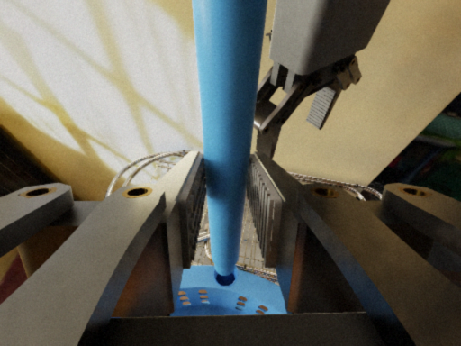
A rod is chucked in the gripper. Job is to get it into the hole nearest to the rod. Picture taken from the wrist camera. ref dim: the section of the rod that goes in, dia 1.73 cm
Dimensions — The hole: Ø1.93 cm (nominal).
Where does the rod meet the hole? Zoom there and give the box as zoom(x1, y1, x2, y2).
zoom(170, 210, 270, 310)
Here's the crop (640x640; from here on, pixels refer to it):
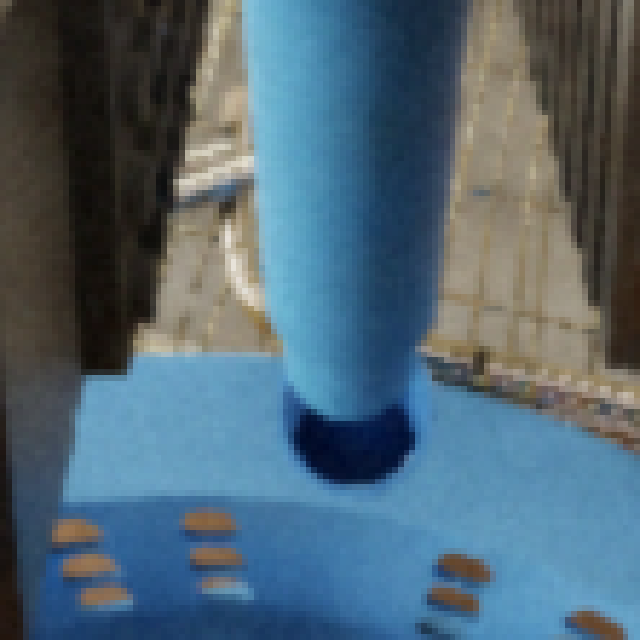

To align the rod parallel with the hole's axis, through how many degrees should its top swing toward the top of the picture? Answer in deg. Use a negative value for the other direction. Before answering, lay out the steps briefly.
Lower end at (350, 355)
50 mm back along its center line: (354, 147)
If it were straight, that would be at (352, 221)
The difference has a component of 76.2 px toward the top of the picture
At about 9.36 px/mm, that's 76.2 / 9.36 = 8.1 mm
Its top leans asin(8.1 / 50) = 9° that way, so its lower end points toward the bottom of the picture
So: -9

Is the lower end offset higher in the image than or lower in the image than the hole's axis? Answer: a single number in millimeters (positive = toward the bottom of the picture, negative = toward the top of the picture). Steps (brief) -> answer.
Lower end at (350, 355), hole at (355, 408)
Gap along the axis ≈ 16.2 mm
Pushed straight in, it lands at (350, 387)
Its miss has a component of 20.7 px toward the top of the picture
Scale that way ≈ 7.68 px/mm
Offset = 20.7 / 7.68 = 2.7 mm
So: -2.7
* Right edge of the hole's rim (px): (425, 408)
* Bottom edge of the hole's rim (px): (354, 486)
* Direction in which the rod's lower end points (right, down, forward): [-0.03, 0.73, 0.68]
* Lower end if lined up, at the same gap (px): (355, 377)
